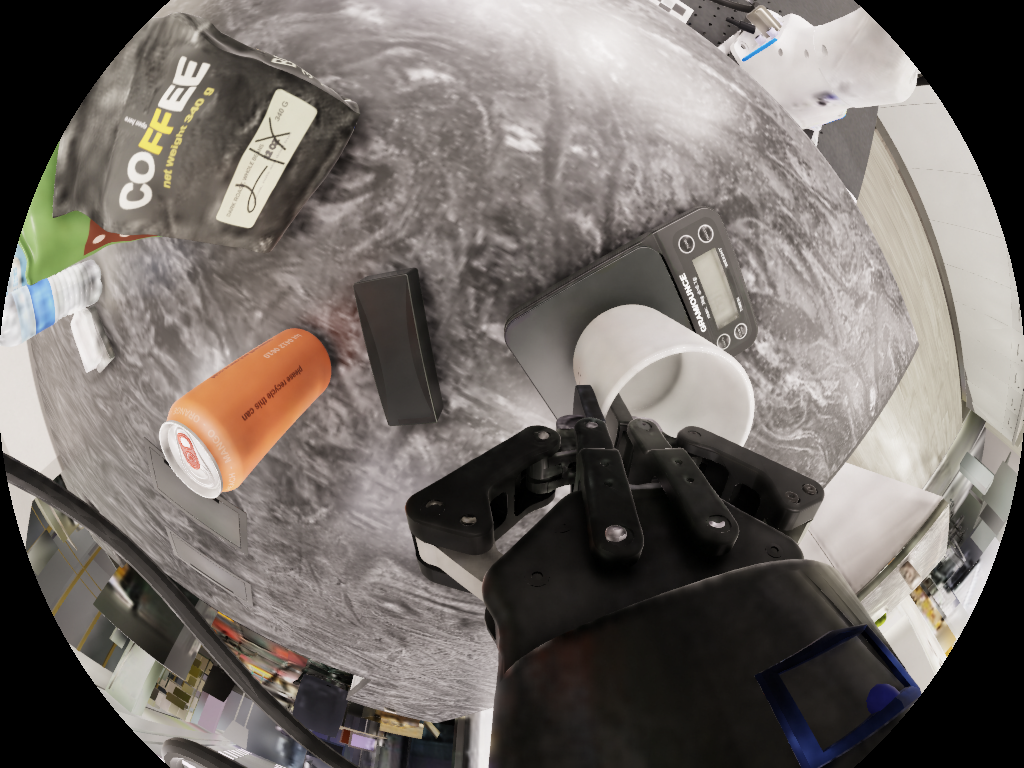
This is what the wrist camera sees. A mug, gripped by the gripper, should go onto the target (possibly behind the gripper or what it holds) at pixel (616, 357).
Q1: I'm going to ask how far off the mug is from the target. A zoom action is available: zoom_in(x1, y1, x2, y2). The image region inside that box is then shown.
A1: zoom_in(460, 210, 820, 570)
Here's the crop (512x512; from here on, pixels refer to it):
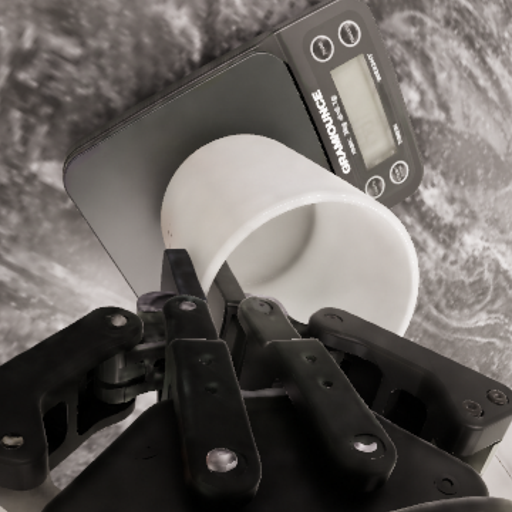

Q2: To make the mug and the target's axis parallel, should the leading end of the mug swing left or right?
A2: Left

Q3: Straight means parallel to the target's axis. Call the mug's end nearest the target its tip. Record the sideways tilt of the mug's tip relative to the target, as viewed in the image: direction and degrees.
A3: Right, 3°

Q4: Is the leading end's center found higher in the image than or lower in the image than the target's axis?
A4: Higher

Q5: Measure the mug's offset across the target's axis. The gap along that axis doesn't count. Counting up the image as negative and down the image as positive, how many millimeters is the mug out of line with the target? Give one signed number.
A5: -5 mm

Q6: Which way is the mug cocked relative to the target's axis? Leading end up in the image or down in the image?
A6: Down

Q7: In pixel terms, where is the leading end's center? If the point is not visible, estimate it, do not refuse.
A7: (240, 214)

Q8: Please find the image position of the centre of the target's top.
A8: (222, 210)

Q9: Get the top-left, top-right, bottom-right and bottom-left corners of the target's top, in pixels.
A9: (50, 171), (274, 40), (358, 244), (170, 349)

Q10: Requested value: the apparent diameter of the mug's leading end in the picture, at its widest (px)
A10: 160 px

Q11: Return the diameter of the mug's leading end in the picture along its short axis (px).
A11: 147 px

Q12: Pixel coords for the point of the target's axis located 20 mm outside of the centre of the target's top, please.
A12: (233, 224)

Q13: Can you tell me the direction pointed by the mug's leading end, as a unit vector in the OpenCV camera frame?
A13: [0.05, -0.39, 0.92]

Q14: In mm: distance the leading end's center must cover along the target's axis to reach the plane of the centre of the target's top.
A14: 18 mm
